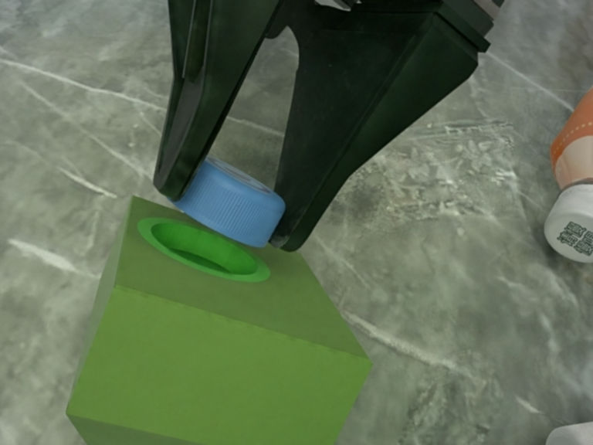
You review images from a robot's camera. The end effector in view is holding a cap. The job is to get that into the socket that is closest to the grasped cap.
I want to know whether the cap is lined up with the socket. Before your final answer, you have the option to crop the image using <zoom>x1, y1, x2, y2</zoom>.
<zoom>60, 140, 300, 380</zoom>
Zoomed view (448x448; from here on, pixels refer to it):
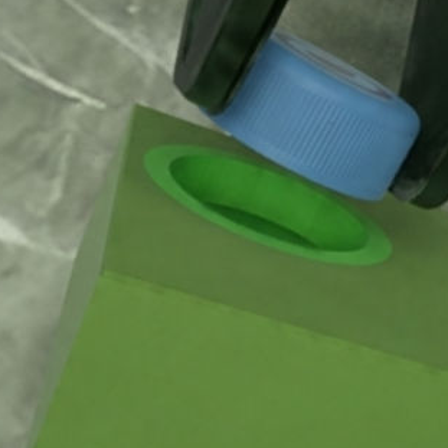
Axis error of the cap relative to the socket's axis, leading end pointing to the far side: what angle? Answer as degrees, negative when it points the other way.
-3
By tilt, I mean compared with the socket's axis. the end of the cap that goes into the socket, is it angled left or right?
left
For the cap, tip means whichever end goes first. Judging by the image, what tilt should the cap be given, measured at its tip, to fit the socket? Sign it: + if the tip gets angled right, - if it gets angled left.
7°
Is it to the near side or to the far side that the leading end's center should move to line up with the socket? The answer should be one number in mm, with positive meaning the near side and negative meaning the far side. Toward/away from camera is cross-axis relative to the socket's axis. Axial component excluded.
-6.4
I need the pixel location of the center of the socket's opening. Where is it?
(271, 201)
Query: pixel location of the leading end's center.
(289, 145)
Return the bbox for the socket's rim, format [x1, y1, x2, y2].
[168, 155, 368, 251]
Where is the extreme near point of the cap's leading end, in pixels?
(281, 165)
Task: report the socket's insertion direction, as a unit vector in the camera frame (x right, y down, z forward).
[-0.40, 0.90, 0.19]
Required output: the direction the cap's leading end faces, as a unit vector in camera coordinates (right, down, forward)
[-0.50, 0.86, 0.12]
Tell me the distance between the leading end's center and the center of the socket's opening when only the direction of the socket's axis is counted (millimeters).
11.4 mm
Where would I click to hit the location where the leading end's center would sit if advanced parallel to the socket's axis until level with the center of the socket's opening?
(262, 210)
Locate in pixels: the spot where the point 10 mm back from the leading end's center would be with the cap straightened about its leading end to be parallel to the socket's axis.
(313, 85)
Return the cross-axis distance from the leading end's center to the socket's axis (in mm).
6.5 mm
